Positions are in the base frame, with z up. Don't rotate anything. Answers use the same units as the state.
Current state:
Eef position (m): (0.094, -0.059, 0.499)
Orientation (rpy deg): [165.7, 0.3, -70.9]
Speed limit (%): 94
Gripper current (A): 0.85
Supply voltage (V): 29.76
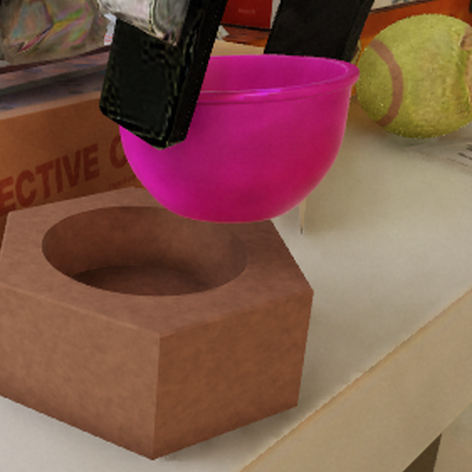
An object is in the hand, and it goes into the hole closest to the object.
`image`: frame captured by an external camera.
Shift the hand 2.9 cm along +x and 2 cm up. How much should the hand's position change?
(0.029, 0.000, 0.020)

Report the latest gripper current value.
0.85 A
